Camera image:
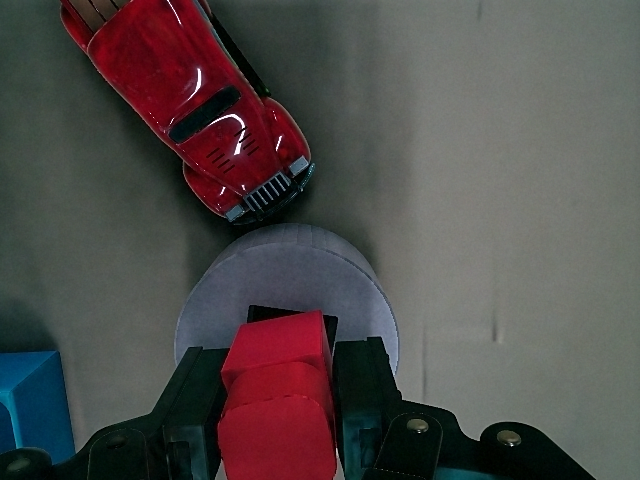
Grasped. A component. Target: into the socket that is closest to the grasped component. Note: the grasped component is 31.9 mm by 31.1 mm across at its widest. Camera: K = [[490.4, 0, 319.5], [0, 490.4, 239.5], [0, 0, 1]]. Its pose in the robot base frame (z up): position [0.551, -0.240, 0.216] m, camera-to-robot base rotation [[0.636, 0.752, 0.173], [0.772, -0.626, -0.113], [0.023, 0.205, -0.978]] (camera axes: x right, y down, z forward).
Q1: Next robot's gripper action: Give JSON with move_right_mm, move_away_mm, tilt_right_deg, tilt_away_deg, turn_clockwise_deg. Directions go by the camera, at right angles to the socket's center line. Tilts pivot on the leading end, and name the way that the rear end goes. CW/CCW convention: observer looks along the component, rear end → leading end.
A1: {"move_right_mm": -0.6, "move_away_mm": -0.2, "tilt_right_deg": 1, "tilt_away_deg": 1, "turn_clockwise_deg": 20}

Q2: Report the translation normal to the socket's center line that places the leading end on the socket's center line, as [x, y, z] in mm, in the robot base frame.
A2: [-0.6, -0.3, 0.0]

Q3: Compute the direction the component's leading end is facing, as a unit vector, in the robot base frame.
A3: [0.03, 0.00, -1.00]

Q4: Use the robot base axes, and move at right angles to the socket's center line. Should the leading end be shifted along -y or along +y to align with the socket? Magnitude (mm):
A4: 0 mm

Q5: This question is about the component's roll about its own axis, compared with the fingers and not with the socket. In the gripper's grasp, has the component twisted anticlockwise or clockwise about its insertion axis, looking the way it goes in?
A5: Anticlockwise

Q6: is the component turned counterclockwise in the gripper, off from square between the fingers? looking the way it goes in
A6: yes
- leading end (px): [288, 356]
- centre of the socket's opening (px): [287, 353]
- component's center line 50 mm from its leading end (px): [279, 432]
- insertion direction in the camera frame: [-0.02, -0.21, 0.98]
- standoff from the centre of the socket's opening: 2 mm
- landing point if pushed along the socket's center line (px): [289, 353]
